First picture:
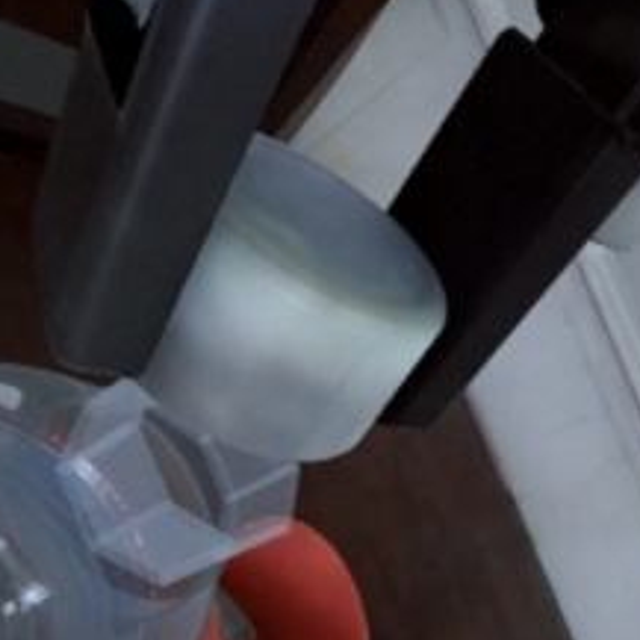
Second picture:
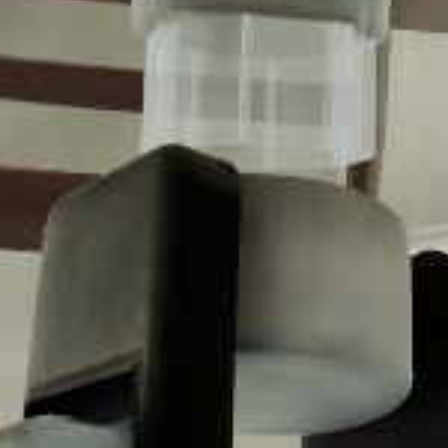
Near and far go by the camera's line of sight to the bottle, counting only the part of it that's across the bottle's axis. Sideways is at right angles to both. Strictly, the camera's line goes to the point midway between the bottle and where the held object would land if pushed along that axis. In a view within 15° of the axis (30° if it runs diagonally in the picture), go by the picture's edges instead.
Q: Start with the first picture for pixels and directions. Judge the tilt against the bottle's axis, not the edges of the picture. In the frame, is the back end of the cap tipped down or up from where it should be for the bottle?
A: up
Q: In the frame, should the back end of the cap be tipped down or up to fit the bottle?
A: down
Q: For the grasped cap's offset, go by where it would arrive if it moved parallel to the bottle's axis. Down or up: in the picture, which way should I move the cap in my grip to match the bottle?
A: down
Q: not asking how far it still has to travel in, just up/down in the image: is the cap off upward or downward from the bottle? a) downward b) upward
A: b
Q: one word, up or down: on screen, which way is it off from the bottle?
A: up
